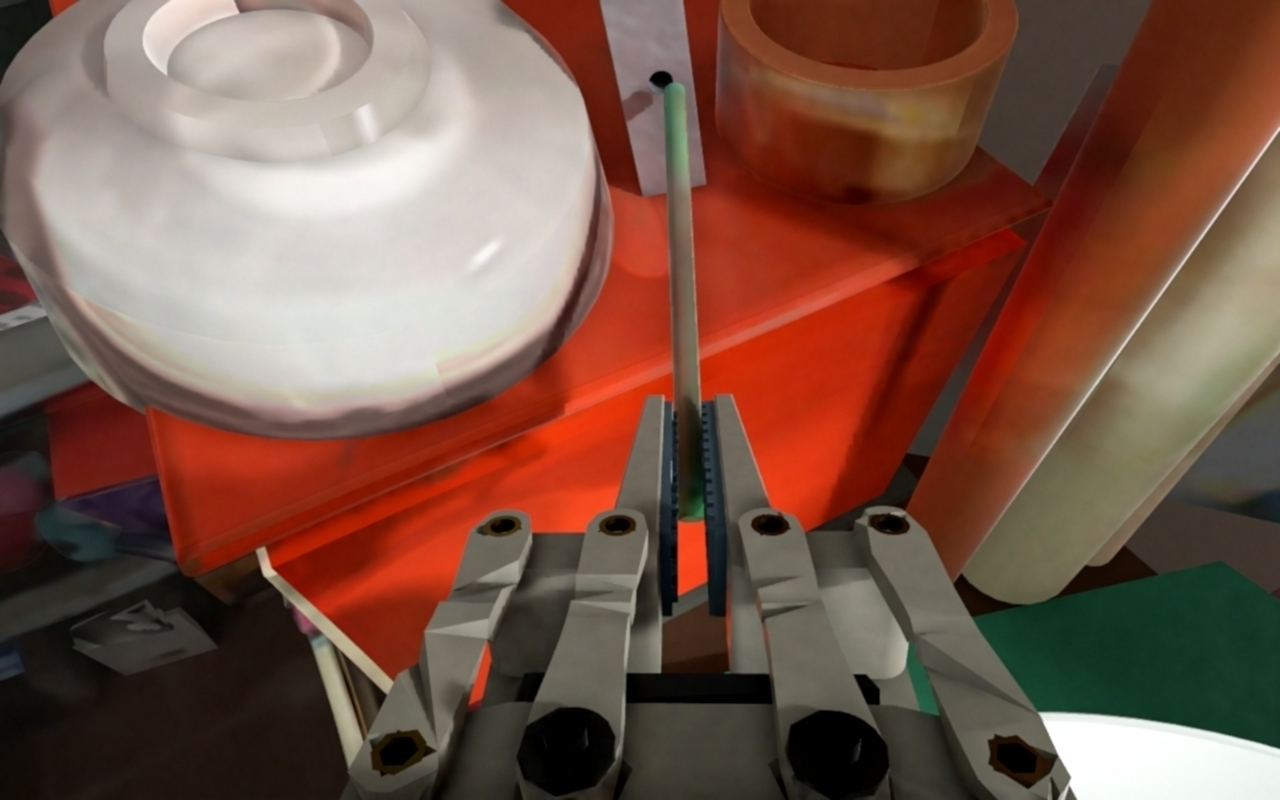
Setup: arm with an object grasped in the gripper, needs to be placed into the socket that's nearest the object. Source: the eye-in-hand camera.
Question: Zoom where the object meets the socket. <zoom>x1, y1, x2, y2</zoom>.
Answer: <zoom>610, 40, 760, 190</zoom>
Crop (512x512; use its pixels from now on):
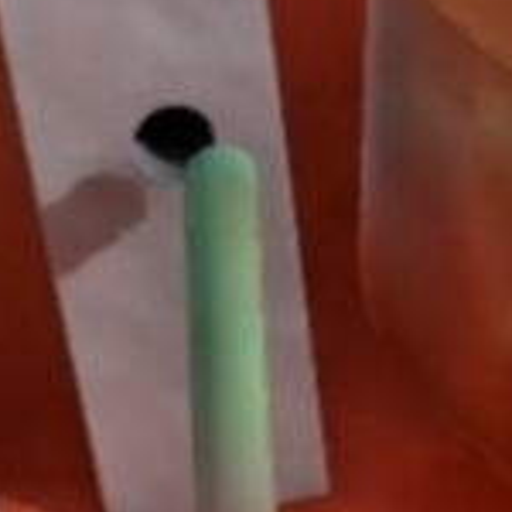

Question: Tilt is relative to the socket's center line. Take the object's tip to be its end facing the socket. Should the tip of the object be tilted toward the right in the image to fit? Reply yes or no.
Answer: no

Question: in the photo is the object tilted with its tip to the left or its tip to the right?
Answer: right

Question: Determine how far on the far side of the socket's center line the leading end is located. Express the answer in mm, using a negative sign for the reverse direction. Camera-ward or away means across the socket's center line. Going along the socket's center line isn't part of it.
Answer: 0

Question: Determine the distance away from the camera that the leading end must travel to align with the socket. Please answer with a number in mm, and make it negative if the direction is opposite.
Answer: 0

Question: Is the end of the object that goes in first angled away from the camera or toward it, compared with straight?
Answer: toward

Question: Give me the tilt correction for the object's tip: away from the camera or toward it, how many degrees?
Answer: Away from the camera, 11°
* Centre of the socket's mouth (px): [173, 144]
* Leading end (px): [220, 173]
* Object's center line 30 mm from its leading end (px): [232, 450]
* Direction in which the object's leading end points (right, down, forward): [-0.02, -0.92, 0.38]
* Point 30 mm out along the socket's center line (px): [219, 356]
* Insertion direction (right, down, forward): [-0.11, -0.82, 0.56]
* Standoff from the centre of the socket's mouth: 7 mm
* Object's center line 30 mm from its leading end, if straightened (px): [270, 392]
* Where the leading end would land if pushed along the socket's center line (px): [210, 130]
